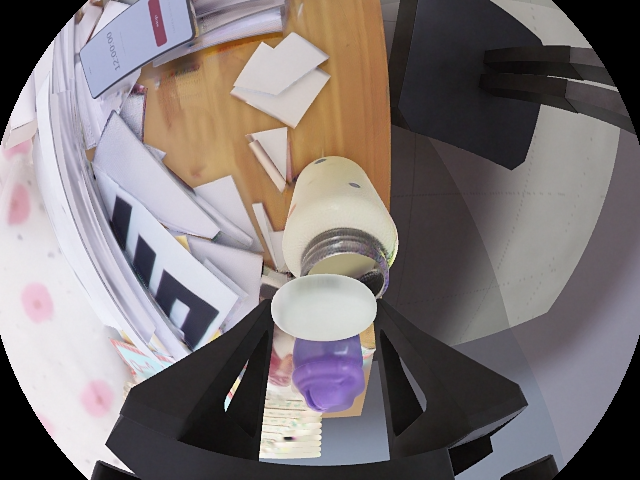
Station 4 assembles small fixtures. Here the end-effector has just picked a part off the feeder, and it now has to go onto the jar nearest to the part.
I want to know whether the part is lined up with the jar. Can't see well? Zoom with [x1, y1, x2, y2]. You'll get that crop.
[190, 160, 410, 380]
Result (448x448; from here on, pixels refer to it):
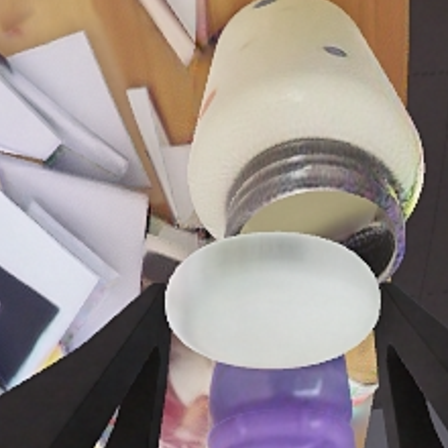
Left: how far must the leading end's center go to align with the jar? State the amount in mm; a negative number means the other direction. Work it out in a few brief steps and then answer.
Leading end at [272, 283], jar at [317, 255]
Gap along the axis ≈ 9.6 mm
Pushed straight on, it lands at [271, 255]
Its miss has a component of 45.4 px left
Scale that way ≈ 3.84 px/mm
Offset = 45.4 / 3.84 = 11.8 mm
So: -11.8
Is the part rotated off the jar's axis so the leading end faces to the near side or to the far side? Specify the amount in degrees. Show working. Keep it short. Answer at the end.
Leading end at [272, 283]
10 mm back along its center line: [272, 319]
If it were straight, that would be at [273, 315]
The difference has a component of 4.5 px to the far side
At about 2.57 px/mm, that's 4.5 / 2.57 = 1.8 mm
Its back end leans asin(1.8 / 10) = 10° that way, so its leading end points to the near side
So: Near side, 10 degrees
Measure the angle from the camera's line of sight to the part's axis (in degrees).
59 degrees
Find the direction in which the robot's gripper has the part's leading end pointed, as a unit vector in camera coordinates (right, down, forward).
[0.00, -0.70, 0.72]
